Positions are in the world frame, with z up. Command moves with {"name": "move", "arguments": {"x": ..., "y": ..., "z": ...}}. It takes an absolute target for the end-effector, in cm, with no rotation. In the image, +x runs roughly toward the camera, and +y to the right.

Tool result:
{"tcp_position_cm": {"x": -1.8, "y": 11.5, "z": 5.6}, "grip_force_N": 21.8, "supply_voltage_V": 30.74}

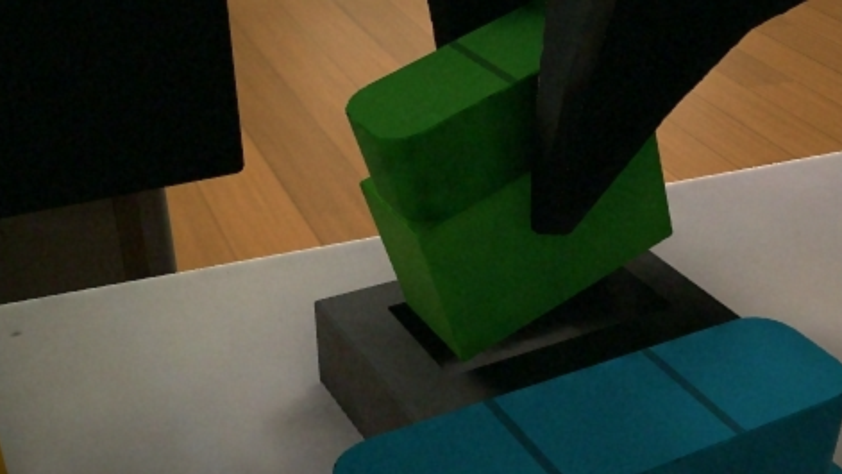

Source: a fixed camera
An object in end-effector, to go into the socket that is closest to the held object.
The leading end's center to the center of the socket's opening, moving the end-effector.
{"name": "move", "arguments": {"x": -2.0, "y": 11.4, "z": 4.4}}
